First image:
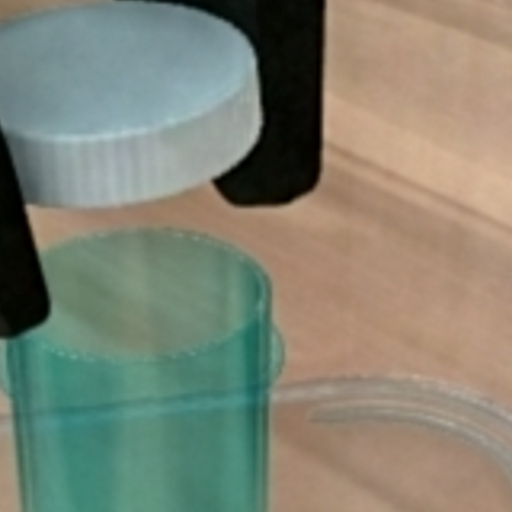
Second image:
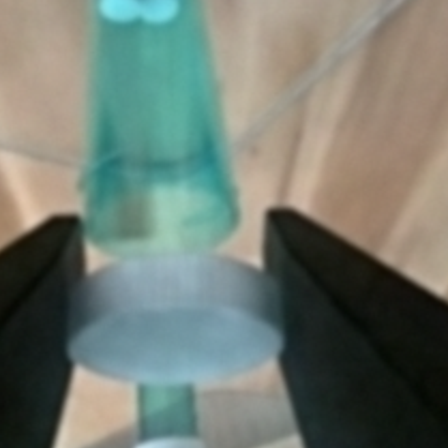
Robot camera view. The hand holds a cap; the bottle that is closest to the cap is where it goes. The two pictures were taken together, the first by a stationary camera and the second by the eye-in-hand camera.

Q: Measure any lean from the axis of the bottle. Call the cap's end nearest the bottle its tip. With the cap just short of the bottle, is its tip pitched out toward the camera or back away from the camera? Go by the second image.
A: Back away from the camera

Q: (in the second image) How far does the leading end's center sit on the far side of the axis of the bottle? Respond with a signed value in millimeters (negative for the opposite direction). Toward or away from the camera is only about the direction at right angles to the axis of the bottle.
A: -4.8

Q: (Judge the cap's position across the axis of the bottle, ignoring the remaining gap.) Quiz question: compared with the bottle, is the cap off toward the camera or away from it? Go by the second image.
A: Toward it

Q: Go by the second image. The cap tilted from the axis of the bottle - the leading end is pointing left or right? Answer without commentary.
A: Right

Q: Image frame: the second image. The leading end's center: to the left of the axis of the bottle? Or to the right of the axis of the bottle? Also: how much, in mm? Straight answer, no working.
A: Right, 1.0 mm

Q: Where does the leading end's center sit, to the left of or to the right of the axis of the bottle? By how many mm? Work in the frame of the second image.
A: Right, 1.0 mm
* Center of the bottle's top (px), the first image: (138, 290)
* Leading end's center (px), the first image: (104, 133)
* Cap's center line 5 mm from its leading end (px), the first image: (98, 80)
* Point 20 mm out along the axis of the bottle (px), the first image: (129, 79)
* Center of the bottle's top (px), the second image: (162, 227)
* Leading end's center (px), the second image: (175, 299)
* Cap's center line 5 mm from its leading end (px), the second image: (176, 338)
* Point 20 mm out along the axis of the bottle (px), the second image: (173, 369)
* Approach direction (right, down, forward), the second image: [-0.10, -0.77, 0.62]
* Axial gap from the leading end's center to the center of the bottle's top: 12.9 mm
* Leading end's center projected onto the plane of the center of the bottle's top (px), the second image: (168, 210)
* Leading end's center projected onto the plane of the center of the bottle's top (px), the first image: (110, 266)

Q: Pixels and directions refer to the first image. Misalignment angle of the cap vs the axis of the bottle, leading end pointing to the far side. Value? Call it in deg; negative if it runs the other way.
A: +1
